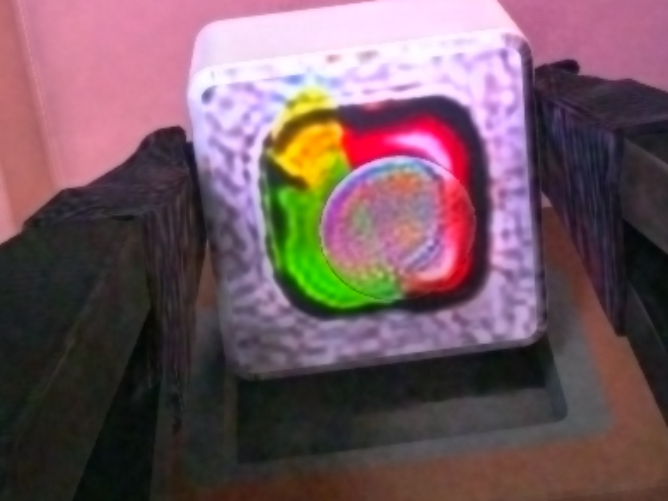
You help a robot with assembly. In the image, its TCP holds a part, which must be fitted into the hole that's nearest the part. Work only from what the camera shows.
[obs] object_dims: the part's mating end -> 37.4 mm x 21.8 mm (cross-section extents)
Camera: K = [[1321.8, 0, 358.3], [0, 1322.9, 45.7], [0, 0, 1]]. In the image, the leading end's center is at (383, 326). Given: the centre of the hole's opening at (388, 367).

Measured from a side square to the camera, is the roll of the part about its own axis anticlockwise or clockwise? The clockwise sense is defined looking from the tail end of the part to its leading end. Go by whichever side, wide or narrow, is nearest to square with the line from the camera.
anticlockwise
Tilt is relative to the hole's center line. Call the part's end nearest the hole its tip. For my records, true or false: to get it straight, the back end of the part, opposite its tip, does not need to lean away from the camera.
True
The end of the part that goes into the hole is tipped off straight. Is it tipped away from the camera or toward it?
toward
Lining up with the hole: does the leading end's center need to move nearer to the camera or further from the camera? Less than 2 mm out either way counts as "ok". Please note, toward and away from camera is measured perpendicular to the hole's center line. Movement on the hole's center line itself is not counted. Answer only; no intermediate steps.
nearer
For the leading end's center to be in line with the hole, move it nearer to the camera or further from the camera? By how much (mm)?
3 mm nearer
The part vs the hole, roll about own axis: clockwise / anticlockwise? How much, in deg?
2° anticlockwise
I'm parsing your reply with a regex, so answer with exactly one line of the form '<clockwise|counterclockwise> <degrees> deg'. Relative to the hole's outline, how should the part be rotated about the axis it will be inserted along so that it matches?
clockwise 2 deg
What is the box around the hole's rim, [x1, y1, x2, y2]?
[223, 281, 572, 466]
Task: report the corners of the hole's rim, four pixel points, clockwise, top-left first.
(225, 319), (532, 281), (572, 422), (223, 466)
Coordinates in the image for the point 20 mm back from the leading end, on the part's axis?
(367, 172)
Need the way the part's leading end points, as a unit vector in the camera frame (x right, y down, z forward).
[0.10, 0.96, 0.26]
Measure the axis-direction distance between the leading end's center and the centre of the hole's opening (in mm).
3
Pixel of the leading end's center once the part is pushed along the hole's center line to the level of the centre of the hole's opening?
(385, 347)
